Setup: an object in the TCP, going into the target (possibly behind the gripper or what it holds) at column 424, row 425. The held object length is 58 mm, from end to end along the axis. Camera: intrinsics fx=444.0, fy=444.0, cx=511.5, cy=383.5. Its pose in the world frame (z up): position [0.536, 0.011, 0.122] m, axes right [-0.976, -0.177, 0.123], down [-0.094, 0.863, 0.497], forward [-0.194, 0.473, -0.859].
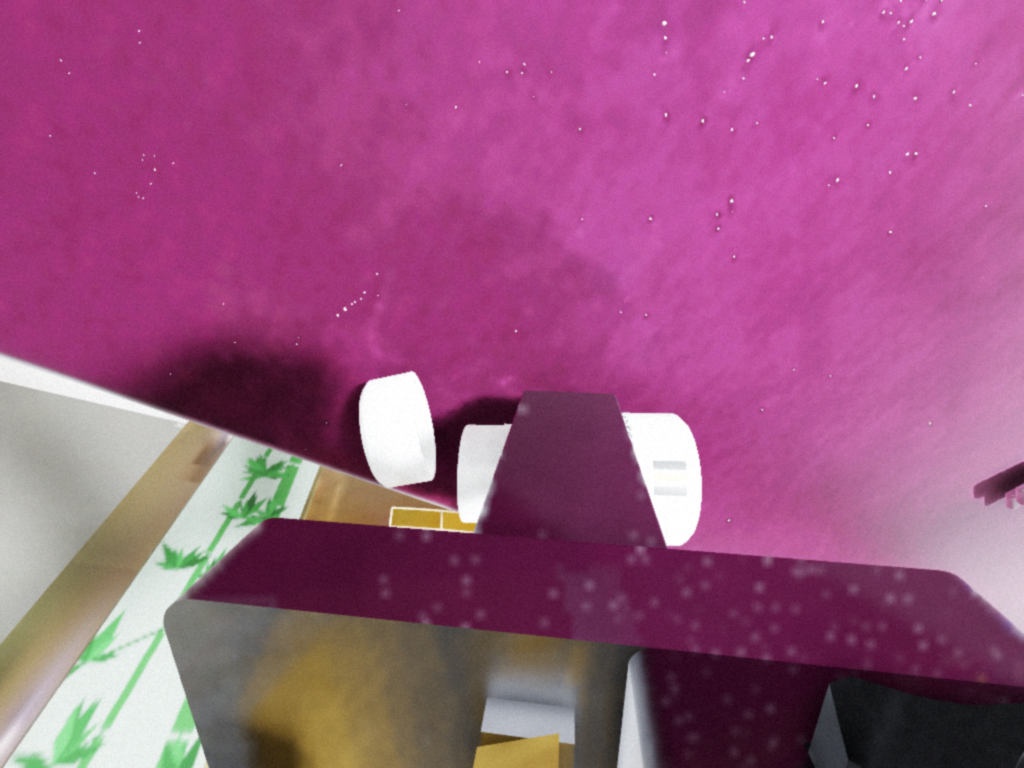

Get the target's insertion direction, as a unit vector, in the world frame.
[0.95, 0.32, 0.00]
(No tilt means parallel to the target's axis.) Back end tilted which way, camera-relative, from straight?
Toward the camera.
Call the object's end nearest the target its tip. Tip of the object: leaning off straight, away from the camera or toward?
Away
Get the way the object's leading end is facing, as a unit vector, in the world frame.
[0.97, 0.19, -0.17]
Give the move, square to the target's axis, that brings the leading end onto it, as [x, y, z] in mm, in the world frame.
[3.1, -9.3, -11.9]
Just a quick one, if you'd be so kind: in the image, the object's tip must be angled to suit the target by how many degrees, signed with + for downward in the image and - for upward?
+12°
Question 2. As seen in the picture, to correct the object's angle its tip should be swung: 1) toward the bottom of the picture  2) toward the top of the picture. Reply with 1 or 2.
1
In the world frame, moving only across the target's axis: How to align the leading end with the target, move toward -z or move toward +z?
-z
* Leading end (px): (465, 472)
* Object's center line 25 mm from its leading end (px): (557, 474)
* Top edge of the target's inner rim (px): (416, 379)
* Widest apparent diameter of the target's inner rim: 93 px
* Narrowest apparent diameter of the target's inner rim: 17 px
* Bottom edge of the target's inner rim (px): (432, 471)
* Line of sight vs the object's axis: 81°
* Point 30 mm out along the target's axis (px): (528, 405)
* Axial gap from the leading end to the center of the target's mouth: 0.93 cm
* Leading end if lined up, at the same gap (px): (456, 418)
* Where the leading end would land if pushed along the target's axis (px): (431, 479)
